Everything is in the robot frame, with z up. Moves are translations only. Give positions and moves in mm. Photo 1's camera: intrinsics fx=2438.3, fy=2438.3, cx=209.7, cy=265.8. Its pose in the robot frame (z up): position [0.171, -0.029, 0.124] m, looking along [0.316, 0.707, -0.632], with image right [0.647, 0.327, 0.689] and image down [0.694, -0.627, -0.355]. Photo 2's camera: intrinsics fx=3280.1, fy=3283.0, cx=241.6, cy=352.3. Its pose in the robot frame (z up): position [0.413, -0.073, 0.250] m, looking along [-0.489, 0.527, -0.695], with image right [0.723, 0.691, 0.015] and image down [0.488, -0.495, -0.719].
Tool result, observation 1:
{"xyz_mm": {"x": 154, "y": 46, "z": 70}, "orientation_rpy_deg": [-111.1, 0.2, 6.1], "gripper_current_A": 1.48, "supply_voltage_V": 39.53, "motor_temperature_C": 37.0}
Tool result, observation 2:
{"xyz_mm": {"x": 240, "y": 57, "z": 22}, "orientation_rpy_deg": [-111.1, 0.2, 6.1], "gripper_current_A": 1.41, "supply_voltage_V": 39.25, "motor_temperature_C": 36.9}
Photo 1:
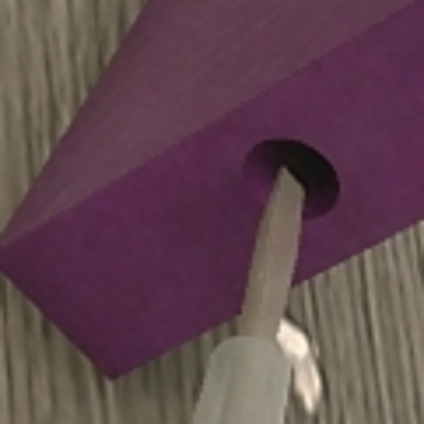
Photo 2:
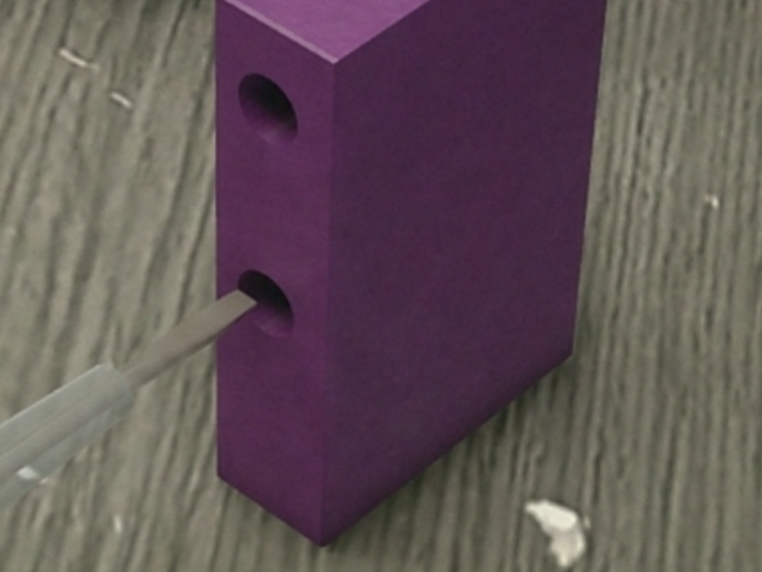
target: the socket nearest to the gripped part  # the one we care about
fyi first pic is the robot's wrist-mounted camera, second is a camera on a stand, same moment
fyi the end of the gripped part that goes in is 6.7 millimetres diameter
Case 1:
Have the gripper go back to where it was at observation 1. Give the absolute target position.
{"x": 154, "y": 46, "z": 70}
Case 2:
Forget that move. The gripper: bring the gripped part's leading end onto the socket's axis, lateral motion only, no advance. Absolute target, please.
{"x": 241, "y": 57, "z": 20}
